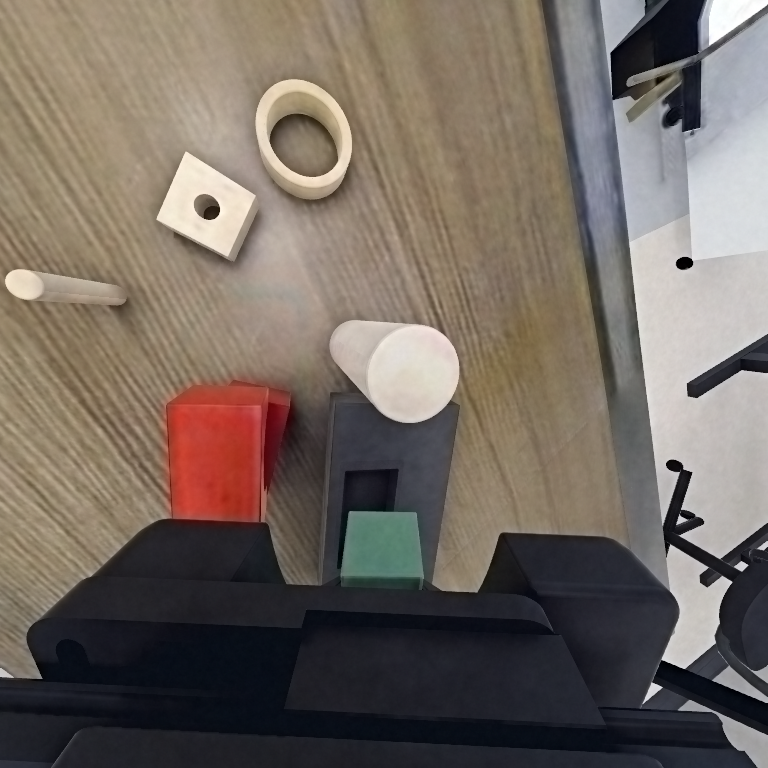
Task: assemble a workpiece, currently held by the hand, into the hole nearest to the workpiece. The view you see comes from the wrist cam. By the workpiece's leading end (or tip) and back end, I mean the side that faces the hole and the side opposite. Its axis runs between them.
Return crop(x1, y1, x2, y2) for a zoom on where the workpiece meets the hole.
crop(260, 410, 510, 660)
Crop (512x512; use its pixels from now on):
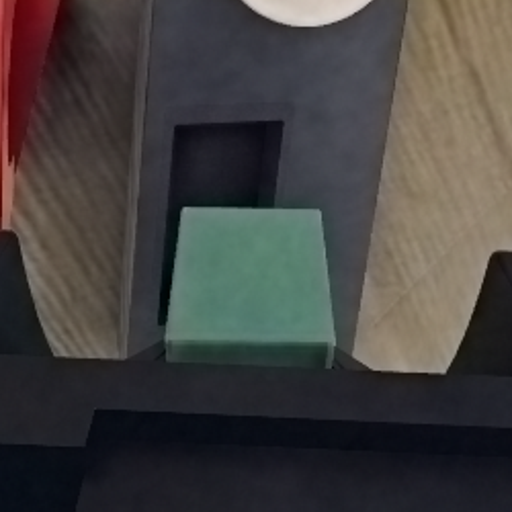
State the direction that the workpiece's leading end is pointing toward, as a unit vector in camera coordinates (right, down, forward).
[0.00, -0.45, 0.89]
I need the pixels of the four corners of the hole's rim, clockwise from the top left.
[174, 124], [284, 119], [261, 311], [157, 326]
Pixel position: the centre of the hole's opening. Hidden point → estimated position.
[220, 223]
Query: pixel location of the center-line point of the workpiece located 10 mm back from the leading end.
[248, 339]
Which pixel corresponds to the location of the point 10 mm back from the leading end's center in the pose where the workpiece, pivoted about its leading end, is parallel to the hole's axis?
[261, 330]
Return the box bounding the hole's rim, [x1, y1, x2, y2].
[157, 119, 284, 326]
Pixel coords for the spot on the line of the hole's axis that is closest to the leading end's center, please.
[248, 301]
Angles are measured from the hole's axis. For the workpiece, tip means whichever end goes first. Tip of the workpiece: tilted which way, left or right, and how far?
19° to the right
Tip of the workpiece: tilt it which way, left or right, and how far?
19° to the left
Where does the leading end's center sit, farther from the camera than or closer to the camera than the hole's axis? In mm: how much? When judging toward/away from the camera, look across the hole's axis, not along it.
1.5 mm closer
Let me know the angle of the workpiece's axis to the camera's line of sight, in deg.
56
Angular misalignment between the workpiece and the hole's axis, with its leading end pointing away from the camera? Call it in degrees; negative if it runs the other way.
-9
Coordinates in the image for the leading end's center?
[248, 296]
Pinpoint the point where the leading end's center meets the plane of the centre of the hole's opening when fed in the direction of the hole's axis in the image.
[220, 219]
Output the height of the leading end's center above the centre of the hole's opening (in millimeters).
28.9
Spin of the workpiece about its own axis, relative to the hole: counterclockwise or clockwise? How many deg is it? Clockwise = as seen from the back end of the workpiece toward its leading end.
7 degrees counterclockwise
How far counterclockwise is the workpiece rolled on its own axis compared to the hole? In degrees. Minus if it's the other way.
+7
